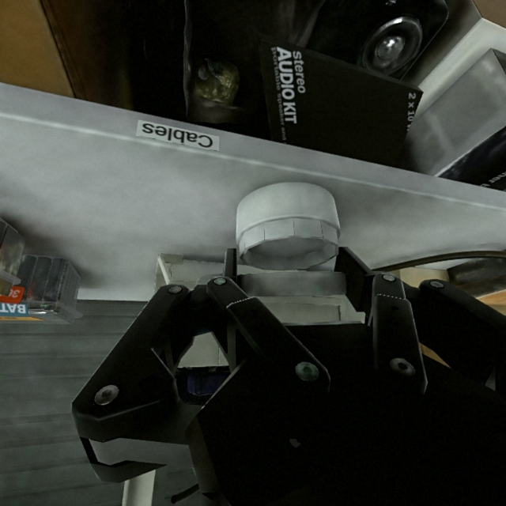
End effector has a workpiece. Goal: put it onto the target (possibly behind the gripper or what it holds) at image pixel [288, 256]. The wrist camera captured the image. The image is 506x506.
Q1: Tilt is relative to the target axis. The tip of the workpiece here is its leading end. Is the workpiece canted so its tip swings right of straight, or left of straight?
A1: Right

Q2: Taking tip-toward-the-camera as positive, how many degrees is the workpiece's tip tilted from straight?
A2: 14 degrees

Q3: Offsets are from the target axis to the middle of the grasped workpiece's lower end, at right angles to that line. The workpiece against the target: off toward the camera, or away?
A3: away

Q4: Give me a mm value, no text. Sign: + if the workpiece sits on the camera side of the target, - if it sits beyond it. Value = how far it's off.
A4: -6.3

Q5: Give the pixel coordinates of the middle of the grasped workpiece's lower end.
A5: (288, 274)

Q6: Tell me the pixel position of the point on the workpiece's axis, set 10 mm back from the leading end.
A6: (289, 291)

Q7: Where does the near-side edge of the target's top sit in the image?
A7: (287, 235)

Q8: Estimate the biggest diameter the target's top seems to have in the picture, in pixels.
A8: 99 px

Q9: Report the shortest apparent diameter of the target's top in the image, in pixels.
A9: 34 px

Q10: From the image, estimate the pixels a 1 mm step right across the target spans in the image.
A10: 1.7

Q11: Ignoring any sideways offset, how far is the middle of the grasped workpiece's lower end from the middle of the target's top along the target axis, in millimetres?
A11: 8.9 mm

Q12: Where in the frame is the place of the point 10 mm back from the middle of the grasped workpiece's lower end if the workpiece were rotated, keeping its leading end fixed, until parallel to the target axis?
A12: (289, 290)

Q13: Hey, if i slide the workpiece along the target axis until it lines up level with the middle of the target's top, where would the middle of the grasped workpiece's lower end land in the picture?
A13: (287, 259)

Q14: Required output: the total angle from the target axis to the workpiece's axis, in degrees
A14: 14 degrees
